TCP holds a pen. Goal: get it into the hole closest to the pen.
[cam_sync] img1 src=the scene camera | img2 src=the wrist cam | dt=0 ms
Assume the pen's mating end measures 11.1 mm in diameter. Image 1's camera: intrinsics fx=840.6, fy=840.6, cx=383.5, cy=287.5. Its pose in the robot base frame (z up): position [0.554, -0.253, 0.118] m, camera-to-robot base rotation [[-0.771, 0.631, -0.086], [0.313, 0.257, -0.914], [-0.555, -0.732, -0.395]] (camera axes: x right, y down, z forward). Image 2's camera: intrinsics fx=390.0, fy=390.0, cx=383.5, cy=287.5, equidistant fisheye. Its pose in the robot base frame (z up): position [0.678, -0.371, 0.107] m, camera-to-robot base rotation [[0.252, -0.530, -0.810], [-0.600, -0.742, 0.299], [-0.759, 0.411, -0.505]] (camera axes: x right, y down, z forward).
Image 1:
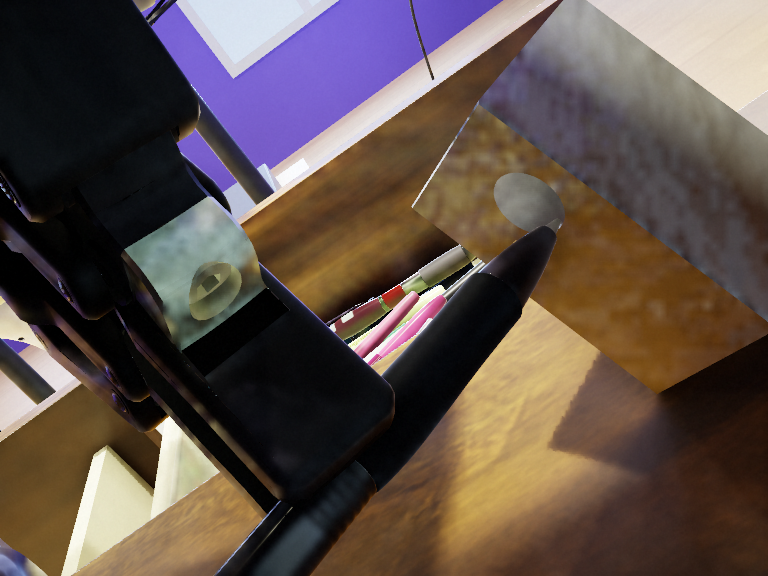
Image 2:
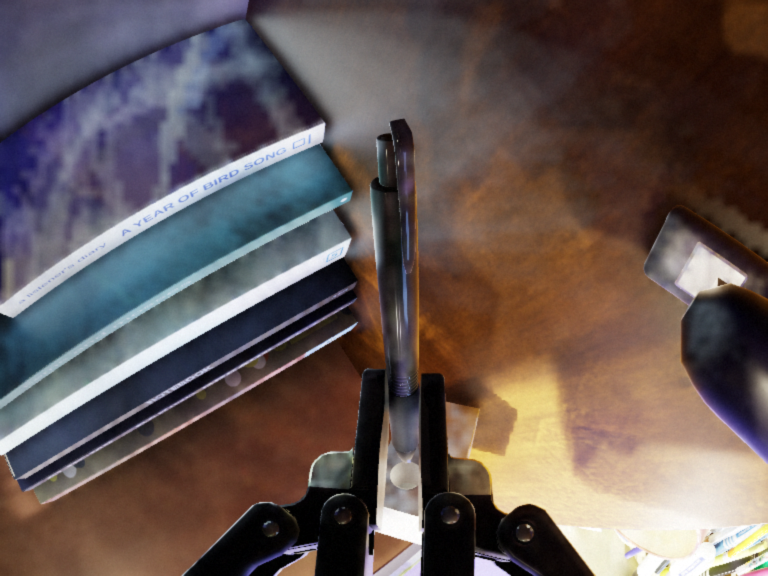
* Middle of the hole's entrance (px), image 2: [406, 475]
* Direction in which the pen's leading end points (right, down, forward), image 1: [0.60, -0.64, 0.48]
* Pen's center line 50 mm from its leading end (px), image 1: [394, 416]
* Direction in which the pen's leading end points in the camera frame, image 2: [0.06, 0.77, 0.64]
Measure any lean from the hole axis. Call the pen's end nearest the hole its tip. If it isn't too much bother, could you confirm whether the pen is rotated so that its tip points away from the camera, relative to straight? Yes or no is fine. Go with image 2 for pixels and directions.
Yes
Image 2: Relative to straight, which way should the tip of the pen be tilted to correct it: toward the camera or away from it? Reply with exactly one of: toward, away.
toward
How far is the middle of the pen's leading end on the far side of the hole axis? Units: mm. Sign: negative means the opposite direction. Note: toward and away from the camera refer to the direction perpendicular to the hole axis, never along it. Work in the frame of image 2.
6
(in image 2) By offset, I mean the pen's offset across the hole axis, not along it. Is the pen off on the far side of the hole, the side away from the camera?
Yes
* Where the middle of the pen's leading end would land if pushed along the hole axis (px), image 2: [406, 462]
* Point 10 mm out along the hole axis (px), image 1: [503, 239]
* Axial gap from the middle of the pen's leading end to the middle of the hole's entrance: 1 mm
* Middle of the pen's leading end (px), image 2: [406, 462]
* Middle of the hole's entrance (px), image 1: [528, 204]
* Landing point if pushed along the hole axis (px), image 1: [560, 218]
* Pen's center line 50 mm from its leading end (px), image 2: [403, 402]
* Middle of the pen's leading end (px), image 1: [558, 220]
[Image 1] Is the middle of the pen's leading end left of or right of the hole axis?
Right
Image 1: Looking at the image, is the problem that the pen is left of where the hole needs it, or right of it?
It's right of it.
